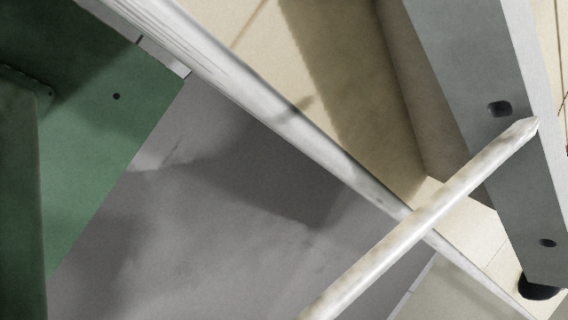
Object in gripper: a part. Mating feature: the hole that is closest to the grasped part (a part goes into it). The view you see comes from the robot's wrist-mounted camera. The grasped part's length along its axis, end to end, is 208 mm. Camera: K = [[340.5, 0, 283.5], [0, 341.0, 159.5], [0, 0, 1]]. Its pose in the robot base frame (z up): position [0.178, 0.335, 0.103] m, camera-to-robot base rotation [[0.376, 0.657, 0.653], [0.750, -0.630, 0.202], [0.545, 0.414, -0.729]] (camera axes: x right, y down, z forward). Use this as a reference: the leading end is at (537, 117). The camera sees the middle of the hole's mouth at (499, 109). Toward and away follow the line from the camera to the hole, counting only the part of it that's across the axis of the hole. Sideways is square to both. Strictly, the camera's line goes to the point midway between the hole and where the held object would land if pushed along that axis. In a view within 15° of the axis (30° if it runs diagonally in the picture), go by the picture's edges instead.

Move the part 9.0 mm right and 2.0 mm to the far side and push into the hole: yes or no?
No. That move goes the wrong way. Tilt the part's tail end 27° right, pivoting on its leading end. Move the part 9.0 mm left and 2.0 mm to the far side. Then push it straight in.
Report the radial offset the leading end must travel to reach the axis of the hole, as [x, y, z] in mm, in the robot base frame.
[1.6, -3.8, -8.3]
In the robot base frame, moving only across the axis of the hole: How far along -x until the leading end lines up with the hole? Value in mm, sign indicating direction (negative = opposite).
-1.6
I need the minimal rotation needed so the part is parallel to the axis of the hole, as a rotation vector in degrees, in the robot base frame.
[-26, 1, 2]
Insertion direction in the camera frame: [0.45, -0.75, 0.49]
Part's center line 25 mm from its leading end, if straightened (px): (528, 191)
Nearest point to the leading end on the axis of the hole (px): (497, 120)
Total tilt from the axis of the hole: 27°
